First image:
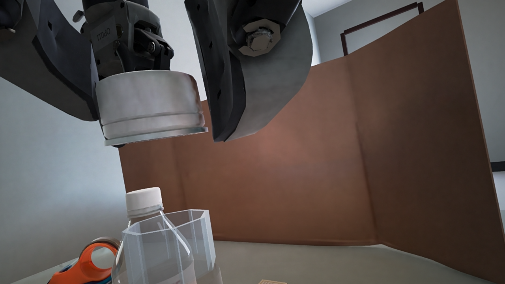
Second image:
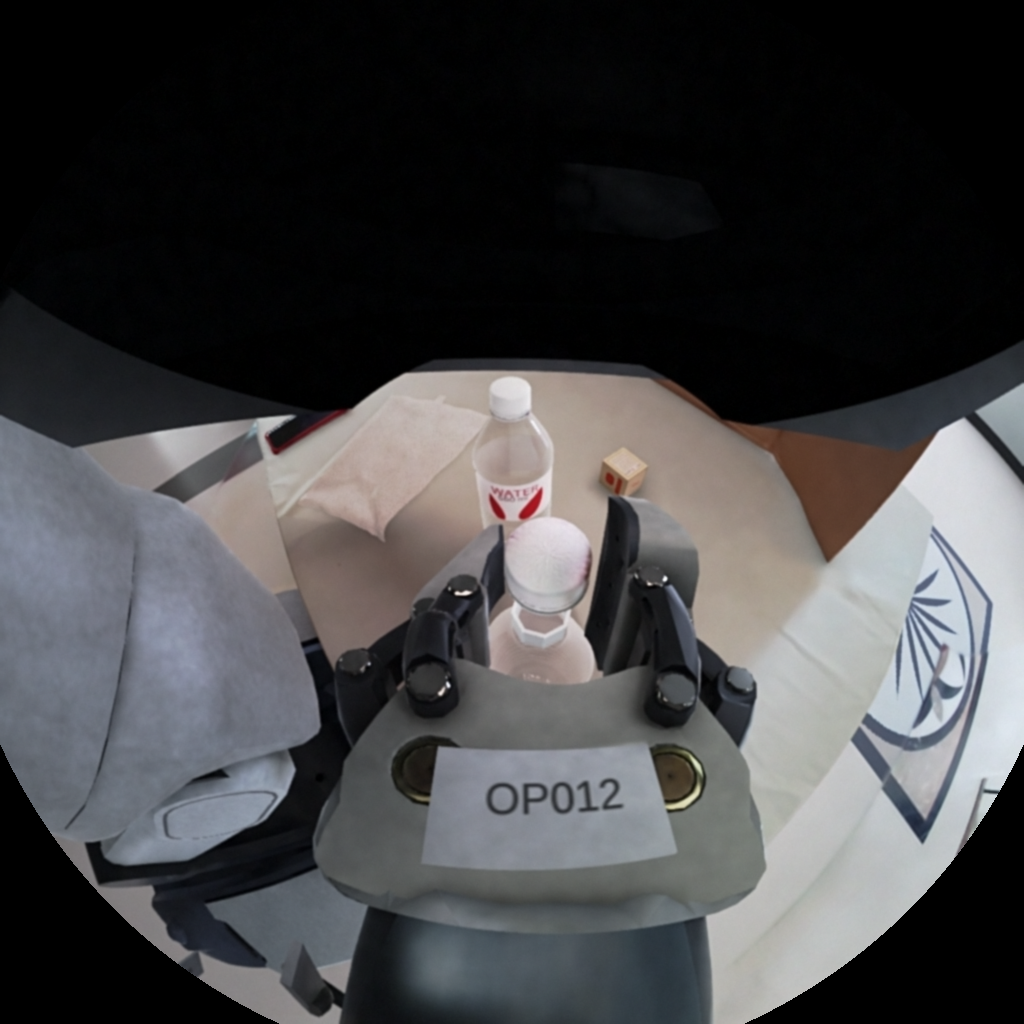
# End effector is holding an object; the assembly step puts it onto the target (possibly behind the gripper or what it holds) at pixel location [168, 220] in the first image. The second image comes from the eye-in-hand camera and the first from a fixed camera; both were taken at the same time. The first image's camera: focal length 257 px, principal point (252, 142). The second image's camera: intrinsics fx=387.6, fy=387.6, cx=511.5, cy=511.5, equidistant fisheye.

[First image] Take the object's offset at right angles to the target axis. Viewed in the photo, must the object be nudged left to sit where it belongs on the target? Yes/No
Yes

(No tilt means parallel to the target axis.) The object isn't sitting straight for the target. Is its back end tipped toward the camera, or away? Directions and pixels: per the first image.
Toward

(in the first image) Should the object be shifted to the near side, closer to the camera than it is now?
Yes

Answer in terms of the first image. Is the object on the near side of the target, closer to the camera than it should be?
No
